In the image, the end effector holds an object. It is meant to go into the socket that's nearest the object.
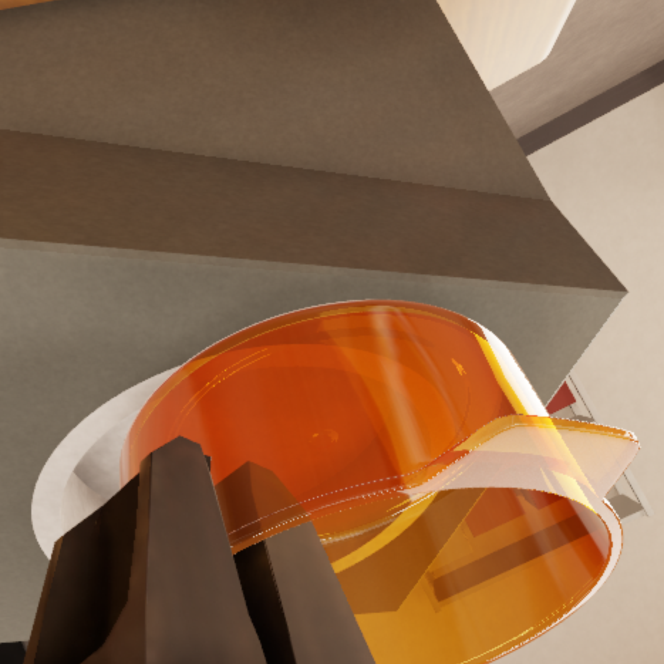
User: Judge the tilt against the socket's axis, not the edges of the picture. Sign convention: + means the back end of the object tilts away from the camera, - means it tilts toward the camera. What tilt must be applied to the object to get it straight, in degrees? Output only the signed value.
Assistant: -2.3
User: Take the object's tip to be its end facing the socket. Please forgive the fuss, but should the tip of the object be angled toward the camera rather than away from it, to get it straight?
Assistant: No
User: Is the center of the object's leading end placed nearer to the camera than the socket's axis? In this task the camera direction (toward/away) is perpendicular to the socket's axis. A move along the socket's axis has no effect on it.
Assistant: Yes
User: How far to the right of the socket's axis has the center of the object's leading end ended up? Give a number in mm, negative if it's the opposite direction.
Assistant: 17.4
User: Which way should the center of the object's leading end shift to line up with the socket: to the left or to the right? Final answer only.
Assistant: Left
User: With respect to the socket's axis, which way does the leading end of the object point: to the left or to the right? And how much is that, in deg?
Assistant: Right, 1.7 degrees
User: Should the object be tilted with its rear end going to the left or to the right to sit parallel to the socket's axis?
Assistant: Right
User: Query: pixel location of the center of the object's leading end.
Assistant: (321, 437)
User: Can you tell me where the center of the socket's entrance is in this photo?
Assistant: (253, 497)
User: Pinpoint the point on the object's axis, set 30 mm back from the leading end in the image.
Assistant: (362, 575)
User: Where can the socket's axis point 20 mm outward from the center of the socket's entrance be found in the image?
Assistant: (272, 579)
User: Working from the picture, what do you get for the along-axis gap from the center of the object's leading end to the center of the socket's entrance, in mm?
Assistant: 3.7 mm
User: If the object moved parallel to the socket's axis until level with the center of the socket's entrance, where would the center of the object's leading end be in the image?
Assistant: (316, 423)
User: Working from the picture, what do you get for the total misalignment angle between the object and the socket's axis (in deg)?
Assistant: 2.9 degrees
